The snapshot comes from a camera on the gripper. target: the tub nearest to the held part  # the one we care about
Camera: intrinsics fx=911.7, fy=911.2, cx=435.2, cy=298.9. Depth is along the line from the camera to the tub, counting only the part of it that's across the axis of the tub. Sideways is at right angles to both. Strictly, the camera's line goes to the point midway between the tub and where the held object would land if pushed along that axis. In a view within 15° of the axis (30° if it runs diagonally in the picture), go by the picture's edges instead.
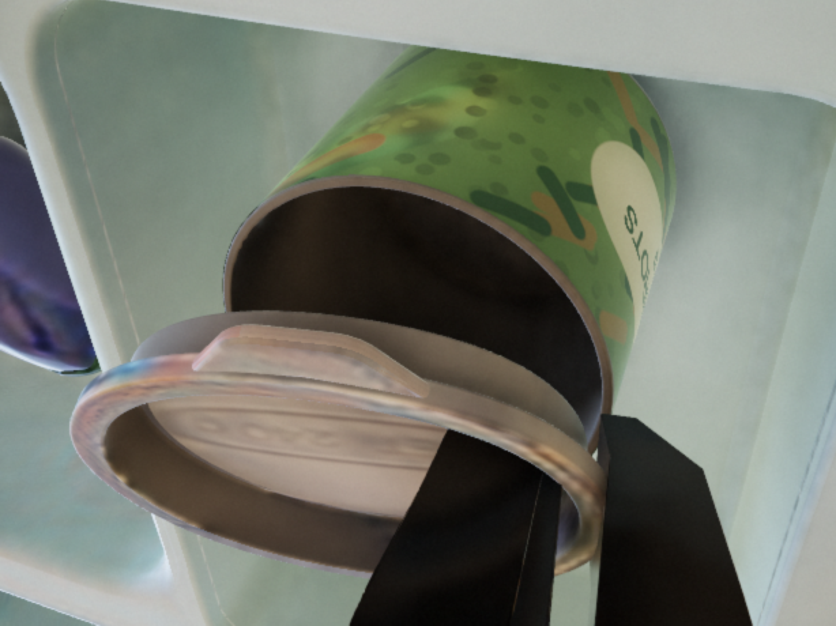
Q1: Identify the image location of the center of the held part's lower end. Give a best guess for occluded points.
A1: (357, 426)
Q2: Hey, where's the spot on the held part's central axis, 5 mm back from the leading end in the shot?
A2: (349, 463)
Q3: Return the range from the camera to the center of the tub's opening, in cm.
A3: 13.7 cm
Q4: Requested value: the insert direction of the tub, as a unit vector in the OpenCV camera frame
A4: [0.35, -0.60, 0.72]
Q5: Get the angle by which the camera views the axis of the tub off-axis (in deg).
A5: 48
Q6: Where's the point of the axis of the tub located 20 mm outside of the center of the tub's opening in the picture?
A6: (350, 454)
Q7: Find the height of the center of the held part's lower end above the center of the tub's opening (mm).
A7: 22.3
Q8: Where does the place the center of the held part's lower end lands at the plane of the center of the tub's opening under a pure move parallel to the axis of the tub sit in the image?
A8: (421, 317)
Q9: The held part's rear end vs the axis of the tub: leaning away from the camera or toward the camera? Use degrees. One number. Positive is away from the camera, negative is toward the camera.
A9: 12
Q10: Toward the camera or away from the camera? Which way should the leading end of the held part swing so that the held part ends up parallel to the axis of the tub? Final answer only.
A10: away
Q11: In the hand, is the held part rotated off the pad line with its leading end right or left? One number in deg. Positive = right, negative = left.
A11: -2
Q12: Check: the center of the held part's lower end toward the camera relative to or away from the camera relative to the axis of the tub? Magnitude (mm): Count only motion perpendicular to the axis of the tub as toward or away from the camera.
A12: 9.1 mm toward
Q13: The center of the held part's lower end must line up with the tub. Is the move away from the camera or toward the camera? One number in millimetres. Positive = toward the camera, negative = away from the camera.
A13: -9.1
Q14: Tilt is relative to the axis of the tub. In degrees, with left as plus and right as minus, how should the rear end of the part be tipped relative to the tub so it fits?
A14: +17°
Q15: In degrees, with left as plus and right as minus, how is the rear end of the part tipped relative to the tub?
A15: -17°
